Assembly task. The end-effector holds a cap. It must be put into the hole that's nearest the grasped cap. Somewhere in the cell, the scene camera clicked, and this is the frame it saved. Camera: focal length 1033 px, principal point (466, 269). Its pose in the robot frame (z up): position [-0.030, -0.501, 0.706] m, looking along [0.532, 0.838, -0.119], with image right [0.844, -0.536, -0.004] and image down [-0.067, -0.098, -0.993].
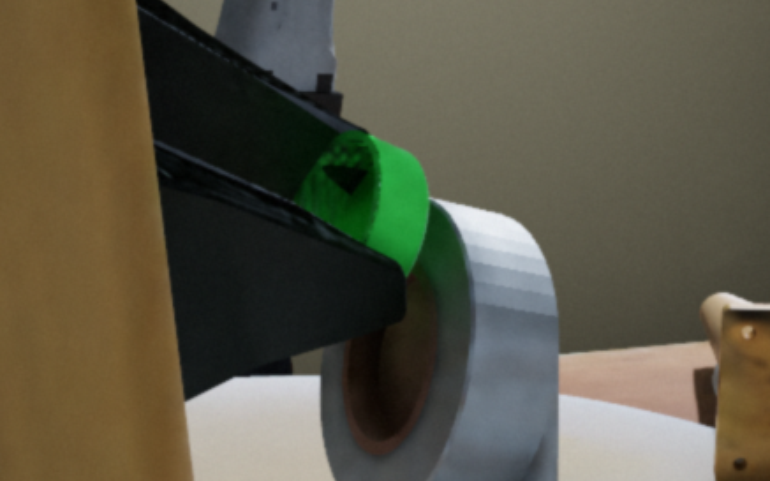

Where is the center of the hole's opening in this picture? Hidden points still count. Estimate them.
(386, 353)

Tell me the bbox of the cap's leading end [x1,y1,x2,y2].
[335, 152, 433, 316]

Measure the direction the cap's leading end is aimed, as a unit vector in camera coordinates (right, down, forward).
[0.78, 0.27, 0.57]

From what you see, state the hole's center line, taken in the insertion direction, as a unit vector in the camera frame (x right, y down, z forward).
[0.85, 0.17, 0.51]

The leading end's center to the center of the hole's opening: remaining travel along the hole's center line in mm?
5.4 mm

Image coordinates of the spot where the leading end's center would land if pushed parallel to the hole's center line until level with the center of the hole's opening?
(406, 238)

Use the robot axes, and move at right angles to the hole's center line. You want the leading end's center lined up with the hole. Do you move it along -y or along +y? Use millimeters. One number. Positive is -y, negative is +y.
0.8

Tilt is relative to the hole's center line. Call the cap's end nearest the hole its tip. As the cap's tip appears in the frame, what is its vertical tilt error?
Tip tilted down

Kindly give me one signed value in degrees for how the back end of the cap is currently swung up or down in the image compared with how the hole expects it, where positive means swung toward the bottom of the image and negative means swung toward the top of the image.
-6.3°

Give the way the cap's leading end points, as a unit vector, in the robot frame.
[0.94, 0.04, -0.34]

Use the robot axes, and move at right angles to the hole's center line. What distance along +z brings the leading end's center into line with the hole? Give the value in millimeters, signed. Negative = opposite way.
-21.8

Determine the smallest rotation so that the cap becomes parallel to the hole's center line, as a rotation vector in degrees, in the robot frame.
[-1, -6, -5]

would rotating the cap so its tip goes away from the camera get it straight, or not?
no

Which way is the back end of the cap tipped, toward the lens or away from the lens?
Toward the lens
